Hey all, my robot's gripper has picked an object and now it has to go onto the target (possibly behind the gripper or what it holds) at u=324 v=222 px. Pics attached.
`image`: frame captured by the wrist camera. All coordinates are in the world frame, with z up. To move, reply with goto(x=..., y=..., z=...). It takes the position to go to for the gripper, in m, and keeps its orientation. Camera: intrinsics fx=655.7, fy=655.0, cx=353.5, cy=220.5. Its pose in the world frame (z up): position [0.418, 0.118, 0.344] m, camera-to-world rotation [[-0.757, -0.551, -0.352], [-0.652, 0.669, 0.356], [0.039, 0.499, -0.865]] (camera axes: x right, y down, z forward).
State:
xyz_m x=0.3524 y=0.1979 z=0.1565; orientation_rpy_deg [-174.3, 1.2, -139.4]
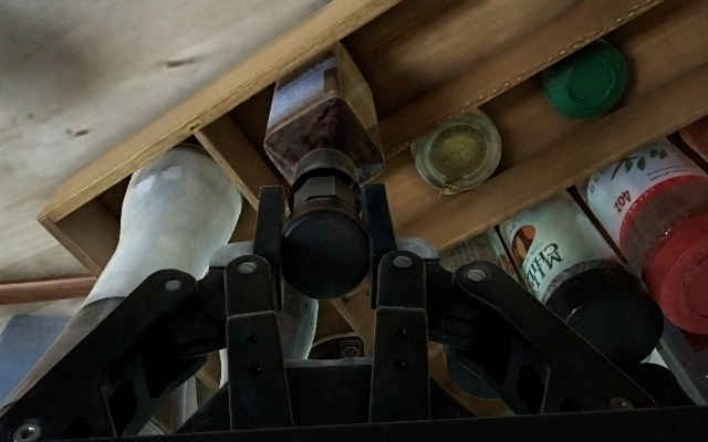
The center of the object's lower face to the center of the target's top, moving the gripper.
goto(x=0.3506, y=0.1997, z=0.1417)
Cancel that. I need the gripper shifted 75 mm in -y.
goto(x=0.3524, y=0.1229, z=0.1565)
